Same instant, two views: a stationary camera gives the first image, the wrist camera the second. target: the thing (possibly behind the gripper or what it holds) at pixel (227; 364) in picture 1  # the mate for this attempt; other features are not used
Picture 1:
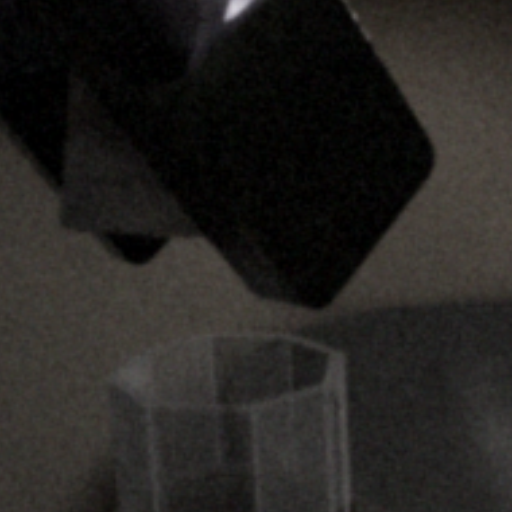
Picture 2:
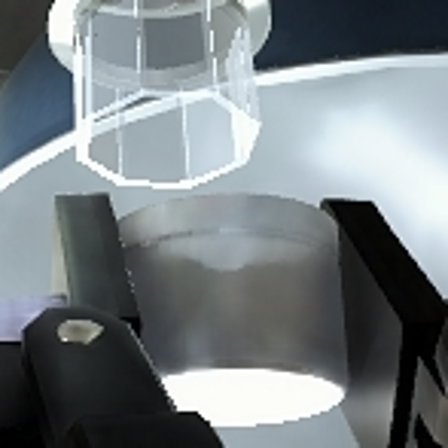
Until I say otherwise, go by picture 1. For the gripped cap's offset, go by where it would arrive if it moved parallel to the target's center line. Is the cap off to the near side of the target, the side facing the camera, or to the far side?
far
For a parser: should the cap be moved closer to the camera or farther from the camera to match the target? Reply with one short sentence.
It should be moved closer to the camera.
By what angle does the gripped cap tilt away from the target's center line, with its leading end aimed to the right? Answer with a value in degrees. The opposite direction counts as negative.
-5
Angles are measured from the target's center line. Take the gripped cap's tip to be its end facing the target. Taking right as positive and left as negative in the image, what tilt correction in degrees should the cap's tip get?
5°
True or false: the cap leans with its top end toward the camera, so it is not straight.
False
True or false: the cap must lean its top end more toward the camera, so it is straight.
True
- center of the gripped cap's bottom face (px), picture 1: (197, 229)
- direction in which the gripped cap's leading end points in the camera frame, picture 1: [-0.03, 1.00, 0.08]
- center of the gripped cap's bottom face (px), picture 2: (217, 238)
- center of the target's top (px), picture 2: (166, 142)
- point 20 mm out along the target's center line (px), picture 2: (174, 271)
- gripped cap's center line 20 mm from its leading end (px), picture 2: (228, 387)
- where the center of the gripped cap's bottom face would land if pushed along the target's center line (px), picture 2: (209, 146)
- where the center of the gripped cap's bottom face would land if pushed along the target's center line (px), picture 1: (205, 350)
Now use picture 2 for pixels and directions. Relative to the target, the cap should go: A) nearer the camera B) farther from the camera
A
